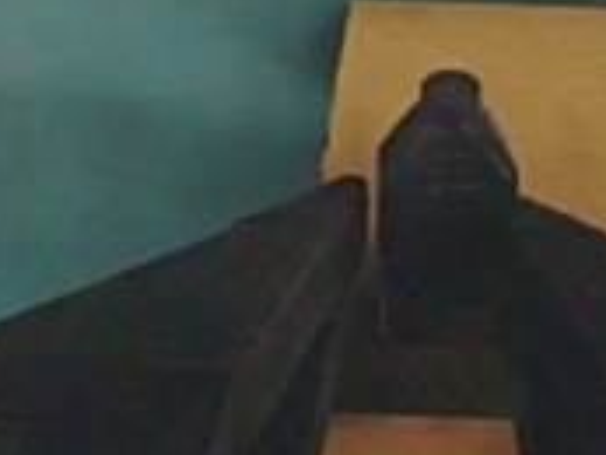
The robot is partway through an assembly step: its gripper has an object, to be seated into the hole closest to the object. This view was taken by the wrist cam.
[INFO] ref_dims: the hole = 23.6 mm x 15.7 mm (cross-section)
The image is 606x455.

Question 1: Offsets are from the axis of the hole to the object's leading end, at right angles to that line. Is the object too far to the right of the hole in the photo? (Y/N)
N
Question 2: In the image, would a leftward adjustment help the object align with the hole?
No
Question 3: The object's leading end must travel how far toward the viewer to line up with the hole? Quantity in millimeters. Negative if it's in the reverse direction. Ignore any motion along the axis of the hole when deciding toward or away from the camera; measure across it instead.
0.2
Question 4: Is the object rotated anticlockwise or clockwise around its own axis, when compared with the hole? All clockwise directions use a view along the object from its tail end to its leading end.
Anticlockwise
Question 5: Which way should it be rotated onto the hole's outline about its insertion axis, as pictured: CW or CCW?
CW
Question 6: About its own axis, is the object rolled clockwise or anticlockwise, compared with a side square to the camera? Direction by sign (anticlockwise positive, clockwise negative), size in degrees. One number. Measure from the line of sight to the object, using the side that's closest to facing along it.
11
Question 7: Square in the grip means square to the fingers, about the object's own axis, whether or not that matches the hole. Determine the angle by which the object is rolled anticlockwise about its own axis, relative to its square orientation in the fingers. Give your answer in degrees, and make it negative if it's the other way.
10
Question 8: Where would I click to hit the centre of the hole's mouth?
[462, 308]
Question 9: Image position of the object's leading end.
[441, 287]
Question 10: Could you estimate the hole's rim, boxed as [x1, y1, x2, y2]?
[378, 268, 547, 351]
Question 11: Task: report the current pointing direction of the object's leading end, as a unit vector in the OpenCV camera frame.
[-0.03, 0.80, 0.60]
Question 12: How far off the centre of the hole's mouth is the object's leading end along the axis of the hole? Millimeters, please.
3.6 mm
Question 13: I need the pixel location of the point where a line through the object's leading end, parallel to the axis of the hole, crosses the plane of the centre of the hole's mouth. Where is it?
[440, 306]
